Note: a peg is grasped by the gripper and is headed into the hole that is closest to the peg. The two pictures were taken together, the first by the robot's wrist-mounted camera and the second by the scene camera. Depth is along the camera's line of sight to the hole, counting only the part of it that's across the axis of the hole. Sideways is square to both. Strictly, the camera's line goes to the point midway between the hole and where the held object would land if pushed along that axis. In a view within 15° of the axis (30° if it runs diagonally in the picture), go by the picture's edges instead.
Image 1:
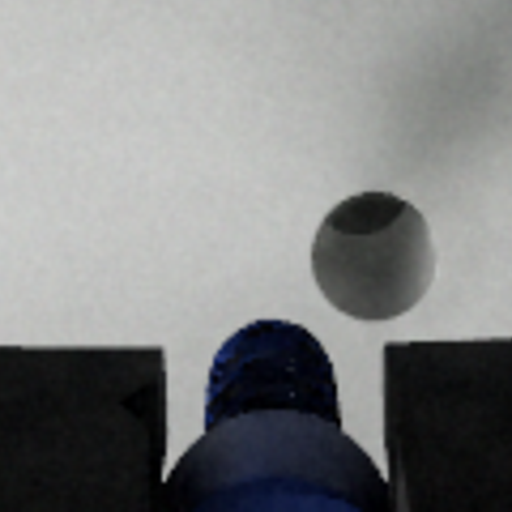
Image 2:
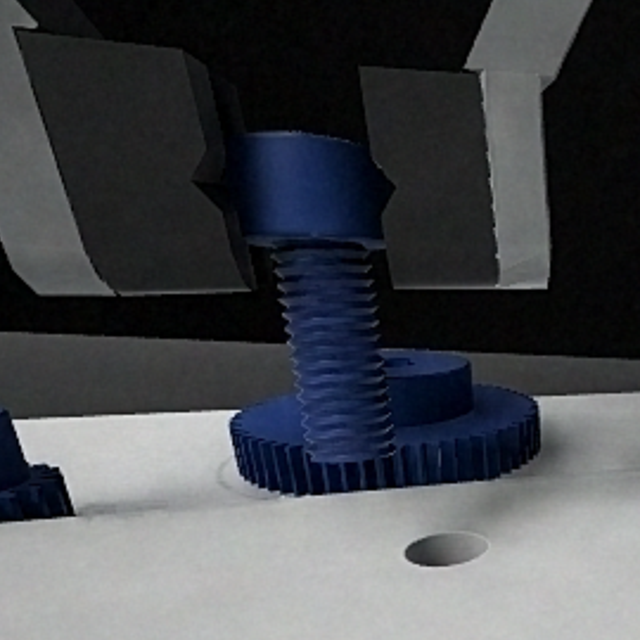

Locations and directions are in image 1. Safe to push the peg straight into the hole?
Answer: No. Tilt the peg's tail end 7° away from the camera, pivoting on its leading end. Shift the peg 8.2 mm right and 1.3 mm towards the camera. Then push it straight in.
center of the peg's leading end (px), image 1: (271, 385)
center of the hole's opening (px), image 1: (374, 256)
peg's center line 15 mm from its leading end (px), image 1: (274, 494)
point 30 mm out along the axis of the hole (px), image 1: (429, 510)
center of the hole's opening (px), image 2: (447, 547)
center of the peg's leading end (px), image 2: (353, 454)
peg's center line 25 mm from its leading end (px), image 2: (312, 190)
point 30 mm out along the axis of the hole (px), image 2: (418, 278)
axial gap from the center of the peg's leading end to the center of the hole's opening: 12.7 mm
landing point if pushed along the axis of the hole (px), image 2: (370, 565)
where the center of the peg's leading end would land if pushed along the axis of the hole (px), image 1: (266, 291)
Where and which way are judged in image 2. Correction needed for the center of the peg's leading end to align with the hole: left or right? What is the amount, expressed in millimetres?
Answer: right, 8.1 mm
